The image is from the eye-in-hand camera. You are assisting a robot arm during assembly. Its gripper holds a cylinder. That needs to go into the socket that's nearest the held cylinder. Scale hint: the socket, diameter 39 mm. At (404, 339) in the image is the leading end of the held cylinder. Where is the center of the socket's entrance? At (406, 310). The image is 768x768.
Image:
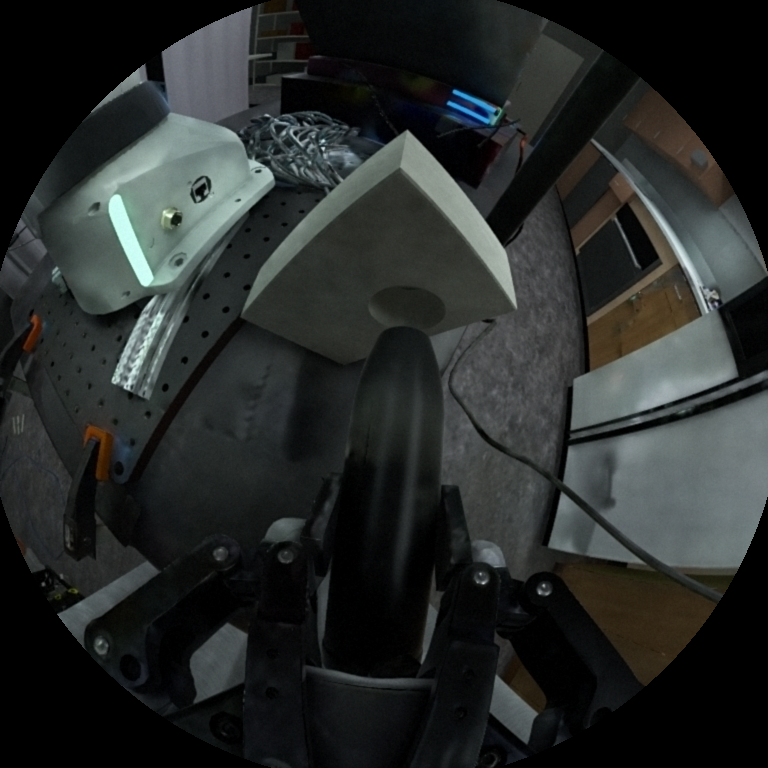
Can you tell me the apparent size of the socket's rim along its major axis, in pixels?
78 px
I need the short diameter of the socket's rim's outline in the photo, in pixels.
45 px
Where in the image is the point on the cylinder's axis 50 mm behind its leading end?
(395, 445)
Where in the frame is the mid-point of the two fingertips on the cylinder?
(389, 495)
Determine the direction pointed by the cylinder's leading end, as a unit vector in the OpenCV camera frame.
[0.10, -0.92, 0.39]
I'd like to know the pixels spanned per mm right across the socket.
2.0
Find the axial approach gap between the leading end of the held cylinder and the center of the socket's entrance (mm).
17 mm
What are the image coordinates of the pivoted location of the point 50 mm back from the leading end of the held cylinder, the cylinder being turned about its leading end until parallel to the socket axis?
(393, 445)
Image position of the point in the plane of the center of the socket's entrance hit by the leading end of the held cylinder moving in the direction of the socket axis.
(406, 310)
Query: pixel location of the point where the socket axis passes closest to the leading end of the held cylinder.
(404, 339)
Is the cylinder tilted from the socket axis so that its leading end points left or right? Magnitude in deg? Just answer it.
Left, 1°
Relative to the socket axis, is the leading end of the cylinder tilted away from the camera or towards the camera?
Away
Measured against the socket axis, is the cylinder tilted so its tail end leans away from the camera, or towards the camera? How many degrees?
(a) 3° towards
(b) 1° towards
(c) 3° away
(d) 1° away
a
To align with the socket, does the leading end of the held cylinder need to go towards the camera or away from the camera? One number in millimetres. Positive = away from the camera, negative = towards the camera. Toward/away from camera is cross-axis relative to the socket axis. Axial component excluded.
0
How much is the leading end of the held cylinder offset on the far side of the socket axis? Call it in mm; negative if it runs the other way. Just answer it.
0
